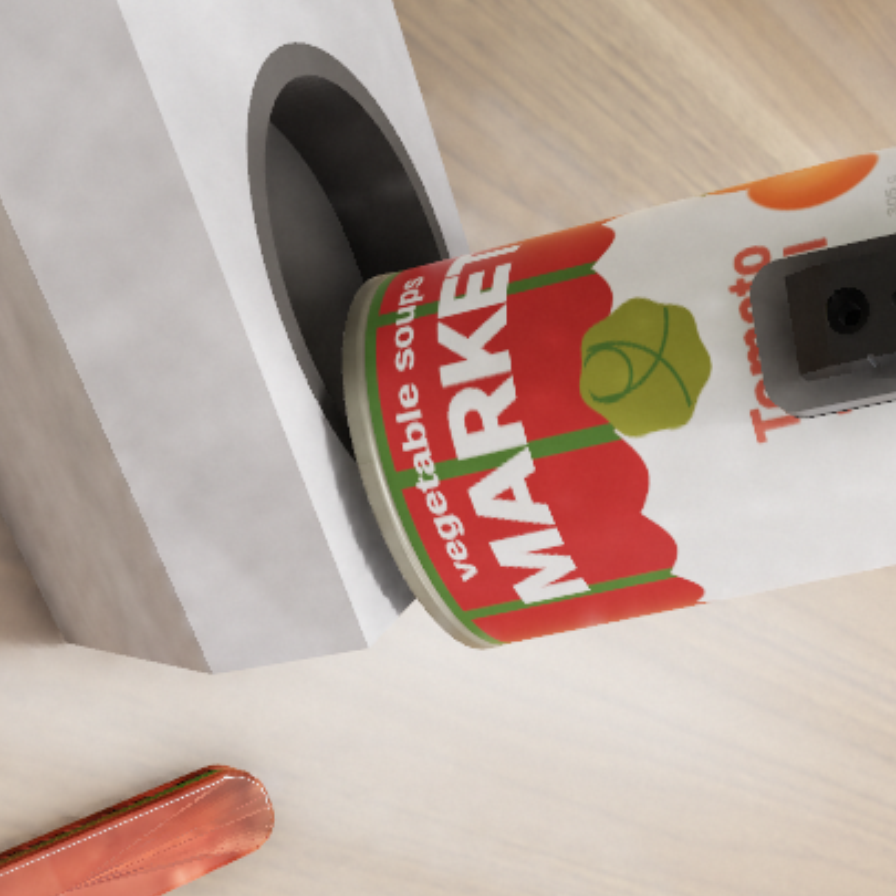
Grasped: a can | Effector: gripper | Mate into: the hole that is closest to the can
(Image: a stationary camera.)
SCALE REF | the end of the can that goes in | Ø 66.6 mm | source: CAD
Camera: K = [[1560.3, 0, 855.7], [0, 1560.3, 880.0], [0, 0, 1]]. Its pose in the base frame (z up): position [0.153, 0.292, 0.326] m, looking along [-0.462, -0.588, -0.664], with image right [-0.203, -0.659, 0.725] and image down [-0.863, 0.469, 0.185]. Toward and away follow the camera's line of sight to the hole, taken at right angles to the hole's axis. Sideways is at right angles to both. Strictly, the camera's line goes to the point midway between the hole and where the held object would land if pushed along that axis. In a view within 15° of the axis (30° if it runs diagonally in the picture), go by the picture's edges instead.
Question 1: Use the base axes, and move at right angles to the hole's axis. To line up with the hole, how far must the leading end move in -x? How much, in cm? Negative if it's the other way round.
-3.09
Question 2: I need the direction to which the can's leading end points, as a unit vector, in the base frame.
[-0.03, 0.60, -0.80]
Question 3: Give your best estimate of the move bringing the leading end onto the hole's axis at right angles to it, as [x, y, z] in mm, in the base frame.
[30.9, -7.8, -5.6]
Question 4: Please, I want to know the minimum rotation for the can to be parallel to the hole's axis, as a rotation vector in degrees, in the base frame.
[-1, -1, -1]
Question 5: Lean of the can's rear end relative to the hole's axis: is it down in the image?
No
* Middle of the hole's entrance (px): (376, 287)
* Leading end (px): (440, 467)
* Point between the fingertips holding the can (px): (816, 389)
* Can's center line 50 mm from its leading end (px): (701, 407)
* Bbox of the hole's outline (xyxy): [265, 75, 463, 484]
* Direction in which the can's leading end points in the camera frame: [-0.97, 0.16, 0.19]
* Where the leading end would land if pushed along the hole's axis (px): (415, 472)
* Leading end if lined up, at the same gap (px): (401, 282)
